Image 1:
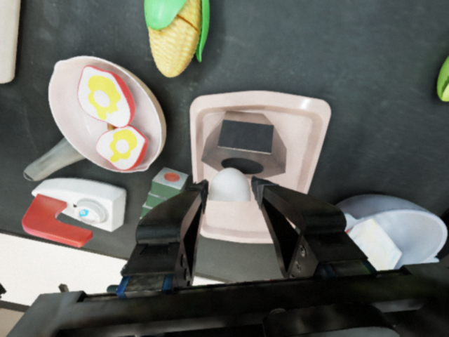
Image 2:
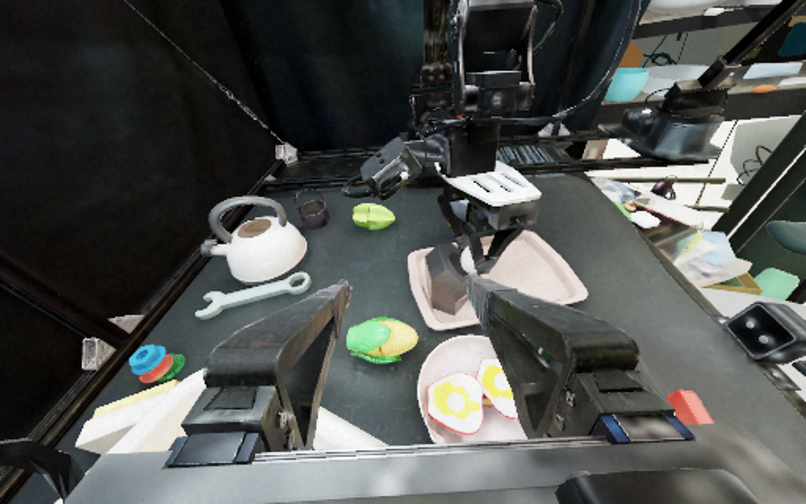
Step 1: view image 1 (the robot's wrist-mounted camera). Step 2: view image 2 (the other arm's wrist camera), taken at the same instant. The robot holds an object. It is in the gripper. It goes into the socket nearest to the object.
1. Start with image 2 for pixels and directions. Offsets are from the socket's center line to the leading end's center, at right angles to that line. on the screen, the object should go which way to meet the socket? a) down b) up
b
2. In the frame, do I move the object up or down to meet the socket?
up
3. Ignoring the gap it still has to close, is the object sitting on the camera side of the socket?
Yes
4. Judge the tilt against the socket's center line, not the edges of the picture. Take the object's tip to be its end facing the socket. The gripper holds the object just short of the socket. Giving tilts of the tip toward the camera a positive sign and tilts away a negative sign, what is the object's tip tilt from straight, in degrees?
+12°
